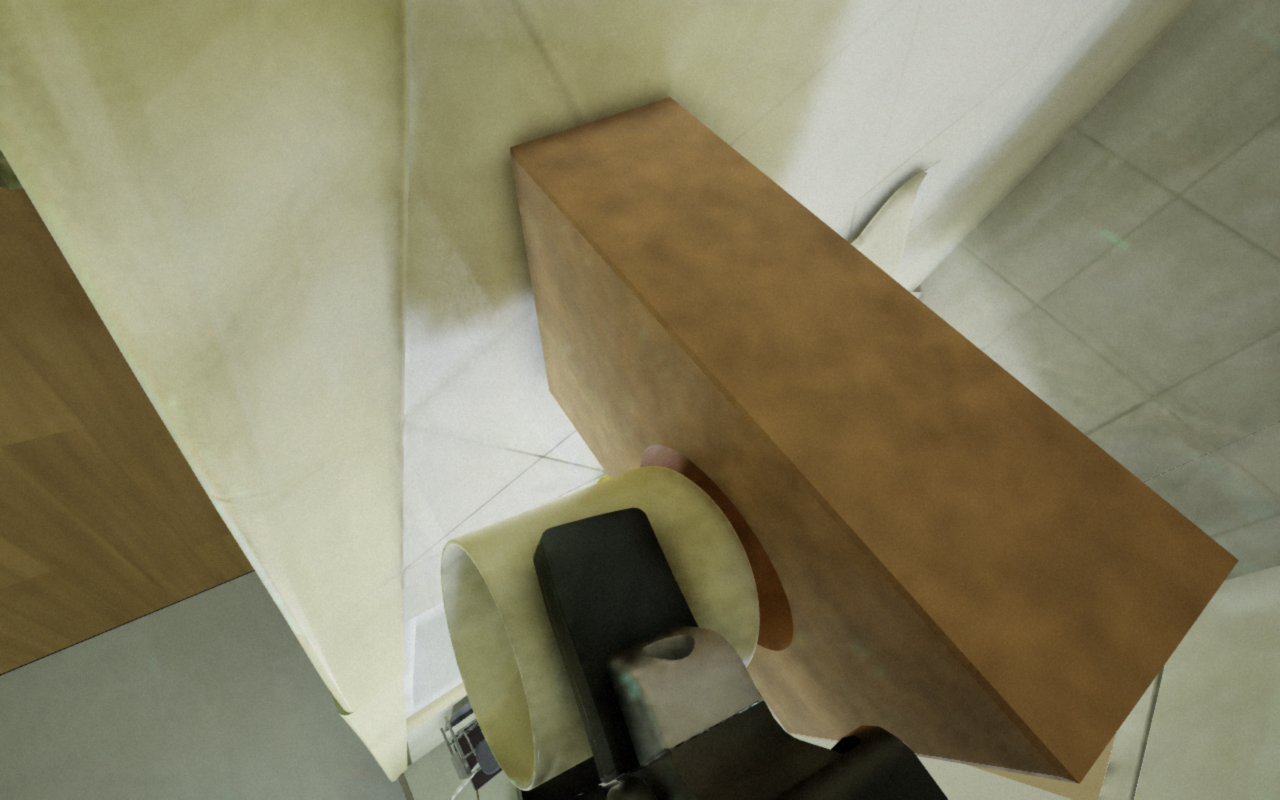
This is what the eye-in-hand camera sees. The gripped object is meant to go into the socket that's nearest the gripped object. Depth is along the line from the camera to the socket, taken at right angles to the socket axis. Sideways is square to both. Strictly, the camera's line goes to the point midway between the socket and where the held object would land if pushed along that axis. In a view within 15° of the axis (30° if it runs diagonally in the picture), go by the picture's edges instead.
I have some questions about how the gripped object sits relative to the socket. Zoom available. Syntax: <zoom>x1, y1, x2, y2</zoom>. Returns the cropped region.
<zoom>370, 320, 850, 800</zoom>
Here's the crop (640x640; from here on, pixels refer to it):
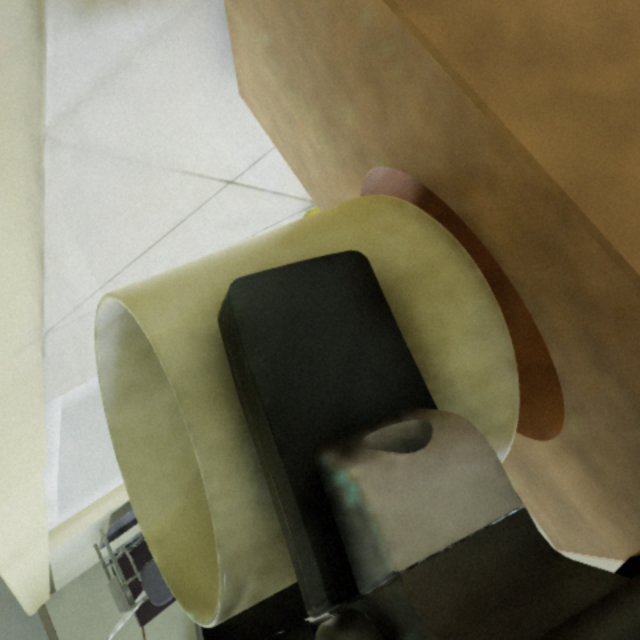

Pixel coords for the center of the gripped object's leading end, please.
(405, 333)

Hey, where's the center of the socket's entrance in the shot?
(446, 300)

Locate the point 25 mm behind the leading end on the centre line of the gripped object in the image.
(299, 389)

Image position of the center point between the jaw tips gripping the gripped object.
(238, 341)

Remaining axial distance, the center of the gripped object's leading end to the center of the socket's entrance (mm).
11.0 mm

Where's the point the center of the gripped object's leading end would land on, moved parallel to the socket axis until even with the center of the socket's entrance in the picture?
(448, 302)

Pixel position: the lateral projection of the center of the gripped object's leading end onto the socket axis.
(403, 331)

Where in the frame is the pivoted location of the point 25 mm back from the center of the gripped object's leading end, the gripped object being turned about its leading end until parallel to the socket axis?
(298, 412)

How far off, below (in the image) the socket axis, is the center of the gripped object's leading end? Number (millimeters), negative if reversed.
0.6

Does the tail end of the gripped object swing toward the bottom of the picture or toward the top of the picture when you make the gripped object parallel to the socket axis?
down

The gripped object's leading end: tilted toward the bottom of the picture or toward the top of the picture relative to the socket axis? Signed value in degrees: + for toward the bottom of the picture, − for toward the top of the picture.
7

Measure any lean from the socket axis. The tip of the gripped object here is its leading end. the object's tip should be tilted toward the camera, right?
yes

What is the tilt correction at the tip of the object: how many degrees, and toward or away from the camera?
20° toward the camera
